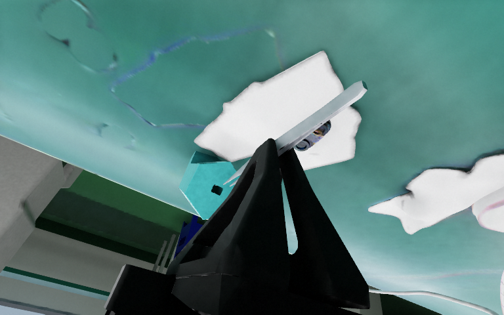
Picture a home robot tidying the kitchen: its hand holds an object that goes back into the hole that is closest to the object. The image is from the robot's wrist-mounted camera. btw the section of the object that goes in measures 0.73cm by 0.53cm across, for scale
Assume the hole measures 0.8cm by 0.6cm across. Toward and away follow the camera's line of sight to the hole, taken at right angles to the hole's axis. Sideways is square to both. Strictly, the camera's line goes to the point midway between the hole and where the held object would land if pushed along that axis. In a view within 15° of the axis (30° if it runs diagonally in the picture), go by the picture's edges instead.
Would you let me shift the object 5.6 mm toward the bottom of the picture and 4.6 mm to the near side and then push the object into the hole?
Not yet. Swing the object's tail end 26° toward the bottom of the picture and 3° to the near side, pivoting on its leading end. Roll it 10° clockwise, as seen from its tail end. Then make that move, and push it straight in.
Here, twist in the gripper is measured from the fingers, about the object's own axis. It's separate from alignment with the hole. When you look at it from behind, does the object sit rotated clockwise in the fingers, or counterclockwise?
counterclockwise
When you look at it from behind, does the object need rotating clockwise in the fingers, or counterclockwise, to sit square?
clockwise
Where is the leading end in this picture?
[226, 185]
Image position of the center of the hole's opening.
[217, 190]
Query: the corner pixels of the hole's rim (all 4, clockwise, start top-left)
[214, 184], [223, 188], [220, 195], [210, 191]
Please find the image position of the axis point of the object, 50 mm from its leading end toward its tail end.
[265, 157]
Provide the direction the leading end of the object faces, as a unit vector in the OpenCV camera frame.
[-0.53, 0.41, 0.74]
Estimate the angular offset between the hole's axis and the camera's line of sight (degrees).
15°
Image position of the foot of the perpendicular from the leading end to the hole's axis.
[218, 190]
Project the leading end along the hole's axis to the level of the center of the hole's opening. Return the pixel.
[225, 185]
